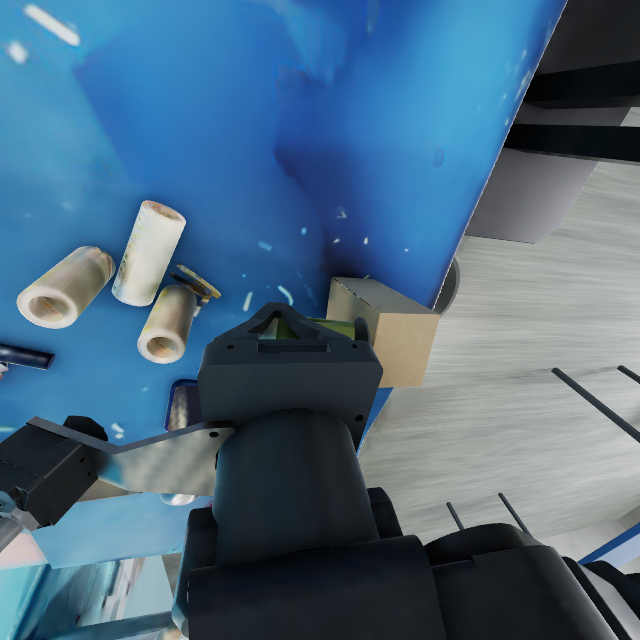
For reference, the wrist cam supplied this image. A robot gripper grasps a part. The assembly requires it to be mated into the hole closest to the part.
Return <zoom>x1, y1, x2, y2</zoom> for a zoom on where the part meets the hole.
<zoom>220, 270, 400, 450</zoom>
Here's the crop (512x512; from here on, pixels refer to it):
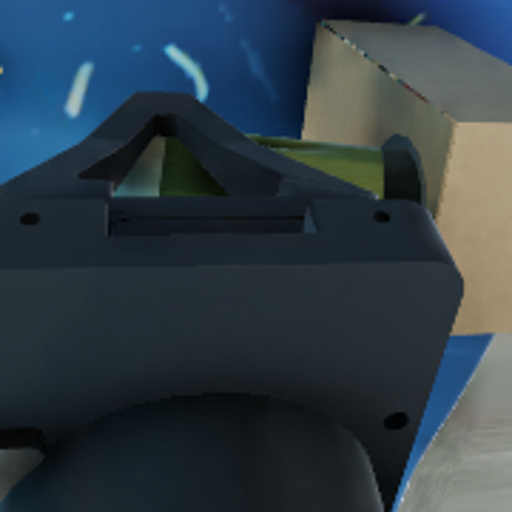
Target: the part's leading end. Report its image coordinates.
(373, 201)
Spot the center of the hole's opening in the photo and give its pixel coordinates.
(396, 202)
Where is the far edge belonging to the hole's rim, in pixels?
(374, 202)
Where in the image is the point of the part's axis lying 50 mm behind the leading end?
(165, 180)
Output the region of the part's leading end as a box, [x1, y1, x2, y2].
[363, 148, 383, 254]
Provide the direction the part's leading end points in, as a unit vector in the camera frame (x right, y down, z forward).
[0.99, 0.10, 0.05]
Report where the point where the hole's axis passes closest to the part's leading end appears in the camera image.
(384, 202)
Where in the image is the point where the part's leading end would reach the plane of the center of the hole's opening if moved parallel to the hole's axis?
(385, 201)
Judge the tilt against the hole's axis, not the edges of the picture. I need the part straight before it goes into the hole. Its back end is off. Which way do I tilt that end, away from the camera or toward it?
Toward the camera.
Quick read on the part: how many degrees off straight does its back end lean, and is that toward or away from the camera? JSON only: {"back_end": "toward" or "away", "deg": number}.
{"back_end": "away", "deg": 13}
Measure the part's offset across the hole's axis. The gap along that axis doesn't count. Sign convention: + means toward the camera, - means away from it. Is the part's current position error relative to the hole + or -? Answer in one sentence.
The error is -.
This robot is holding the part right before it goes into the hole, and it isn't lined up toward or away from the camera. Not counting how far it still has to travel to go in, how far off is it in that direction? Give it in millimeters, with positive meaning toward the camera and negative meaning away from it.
-7 mm
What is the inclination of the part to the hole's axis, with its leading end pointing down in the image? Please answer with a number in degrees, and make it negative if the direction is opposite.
6
